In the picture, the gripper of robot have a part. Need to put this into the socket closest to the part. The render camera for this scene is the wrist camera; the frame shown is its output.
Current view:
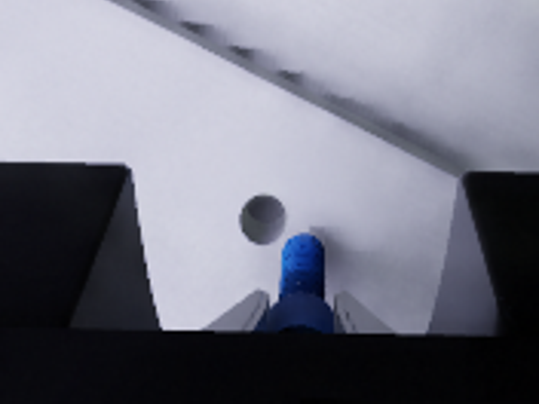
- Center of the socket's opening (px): (263, 219)
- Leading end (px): (303, 251)
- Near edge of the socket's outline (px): (265, 195)
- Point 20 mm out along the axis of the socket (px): (257, 255)
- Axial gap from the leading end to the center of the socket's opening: 3.9 mm
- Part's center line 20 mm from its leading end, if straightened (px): (303, 292)
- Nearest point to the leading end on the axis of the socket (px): (262, 226)
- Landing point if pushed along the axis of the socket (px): (303, 244)
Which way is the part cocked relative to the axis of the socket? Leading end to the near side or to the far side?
Near side
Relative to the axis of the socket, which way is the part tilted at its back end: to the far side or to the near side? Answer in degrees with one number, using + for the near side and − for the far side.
-16
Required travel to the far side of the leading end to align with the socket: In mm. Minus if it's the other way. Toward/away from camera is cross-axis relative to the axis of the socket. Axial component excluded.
-4.0
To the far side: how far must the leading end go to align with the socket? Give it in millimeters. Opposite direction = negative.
-4.0
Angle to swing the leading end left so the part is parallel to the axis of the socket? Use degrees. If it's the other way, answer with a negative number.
0
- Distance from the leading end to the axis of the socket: 9.1 mm
